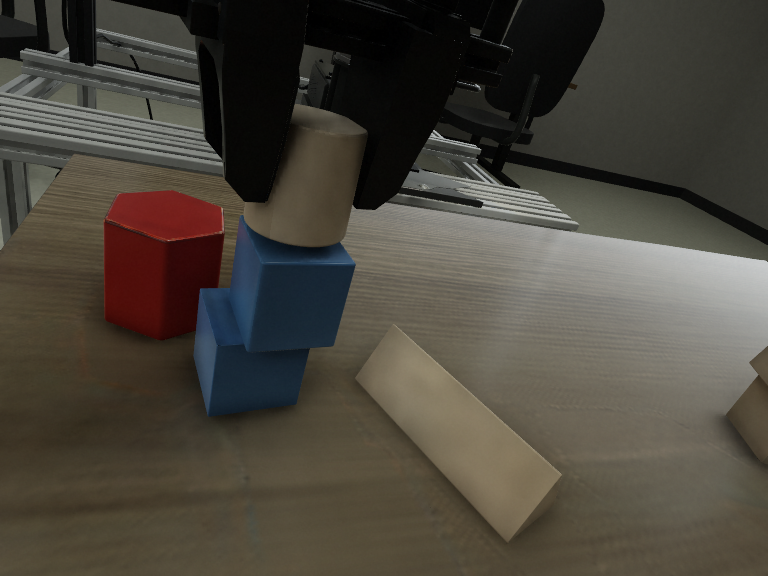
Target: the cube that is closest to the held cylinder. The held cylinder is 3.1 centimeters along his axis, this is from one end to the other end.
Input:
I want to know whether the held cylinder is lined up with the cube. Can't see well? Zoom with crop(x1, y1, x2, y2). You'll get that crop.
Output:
crop(140, 70, 380, 310)
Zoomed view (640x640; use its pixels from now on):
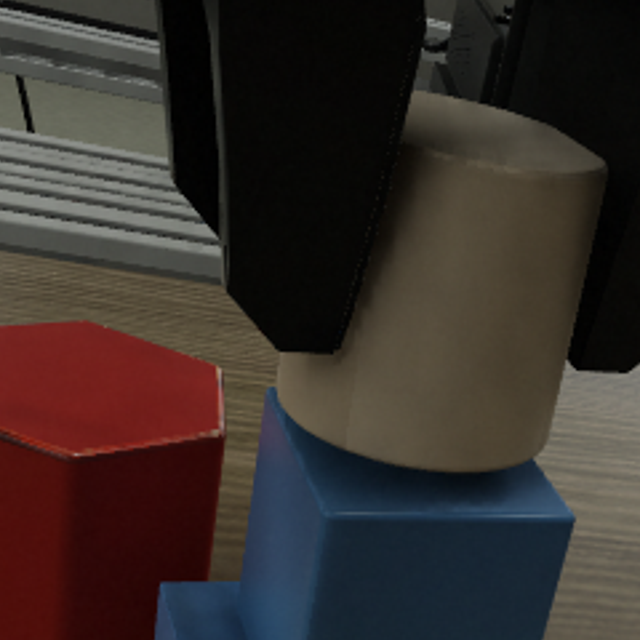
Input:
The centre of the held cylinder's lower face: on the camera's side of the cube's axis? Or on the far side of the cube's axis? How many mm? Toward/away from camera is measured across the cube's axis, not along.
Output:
1.7 mm to the far side
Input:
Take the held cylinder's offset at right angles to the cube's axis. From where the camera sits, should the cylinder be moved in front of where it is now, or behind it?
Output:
in front
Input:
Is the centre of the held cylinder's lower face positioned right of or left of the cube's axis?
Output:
left
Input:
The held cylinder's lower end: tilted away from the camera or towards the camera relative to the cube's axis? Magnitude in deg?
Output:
2° towards
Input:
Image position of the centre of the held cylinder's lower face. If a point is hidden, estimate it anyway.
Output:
(414, 414)
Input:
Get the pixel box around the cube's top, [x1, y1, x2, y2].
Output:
[262, 382, 582, 518]
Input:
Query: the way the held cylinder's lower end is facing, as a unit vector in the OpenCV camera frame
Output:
[-0.24, 0.86, 0.46]
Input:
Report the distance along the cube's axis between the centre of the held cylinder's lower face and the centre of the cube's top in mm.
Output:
3.1 mm
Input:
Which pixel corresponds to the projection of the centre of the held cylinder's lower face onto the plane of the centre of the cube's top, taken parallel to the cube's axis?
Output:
(409, 440)
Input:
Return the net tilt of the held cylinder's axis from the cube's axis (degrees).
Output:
2
